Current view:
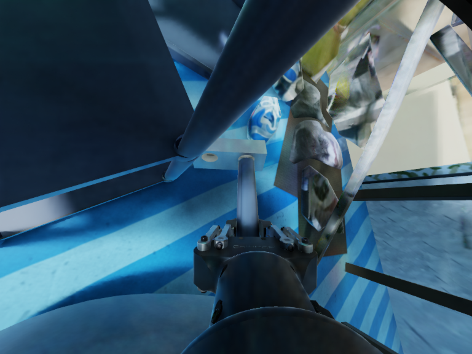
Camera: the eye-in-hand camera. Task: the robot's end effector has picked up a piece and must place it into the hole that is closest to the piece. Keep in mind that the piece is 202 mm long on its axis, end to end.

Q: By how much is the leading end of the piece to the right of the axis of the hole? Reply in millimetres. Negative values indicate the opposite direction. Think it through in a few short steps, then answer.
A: Leading end at (246, 161), hole at (246, 159)
Gap along the axis ≈ 8.2 mm
Pushed straight in, it lands at (246, 159)
Its miss has a component of 0.3 px to the left
Scale that way ≈ 0.47 px/mm
Offset = 0.3 / 0.47 = 0.6 mm
=> -0.6

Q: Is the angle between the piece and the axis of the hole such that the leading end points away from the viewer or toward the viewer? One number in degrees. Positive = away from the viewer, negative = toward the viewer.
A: +5
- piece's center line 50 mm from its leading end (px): (246, 179)
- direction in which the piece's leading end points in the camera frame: [0.03, -0.72, 0.70]
